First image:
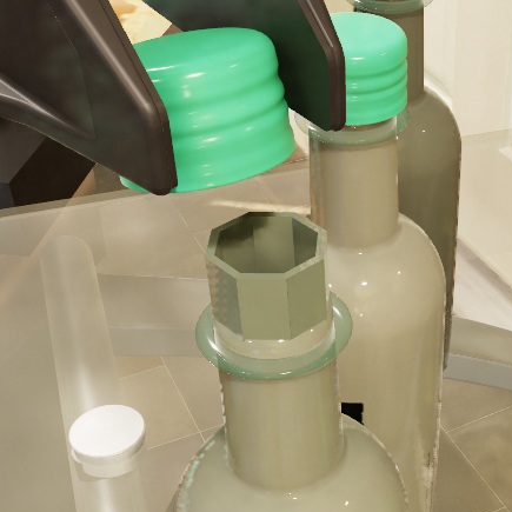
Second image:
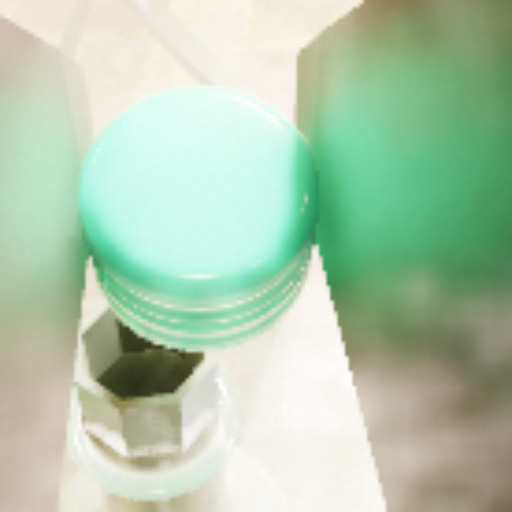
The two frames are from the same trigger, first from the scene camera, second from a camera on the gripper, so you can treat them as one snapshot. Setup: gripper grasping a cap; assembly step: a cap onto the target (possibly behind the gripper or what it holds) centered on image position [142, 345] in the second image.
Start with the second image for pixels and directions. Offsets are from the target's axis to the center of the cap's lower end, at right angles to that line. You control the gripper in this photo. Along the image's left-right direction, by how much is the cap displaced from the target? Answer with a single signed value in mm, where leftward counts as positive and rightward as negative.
-8.4 mm
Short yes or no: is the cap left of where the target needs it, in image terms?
No
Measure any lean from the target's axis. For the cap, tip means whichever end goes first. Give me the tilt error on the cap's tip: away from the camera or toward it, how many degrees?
Away from the camera, 14.5°
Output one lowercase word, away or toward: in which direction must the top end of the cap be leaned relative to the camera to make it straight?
away
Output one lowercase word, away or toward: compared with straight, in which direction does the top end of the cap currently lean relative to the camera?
toward
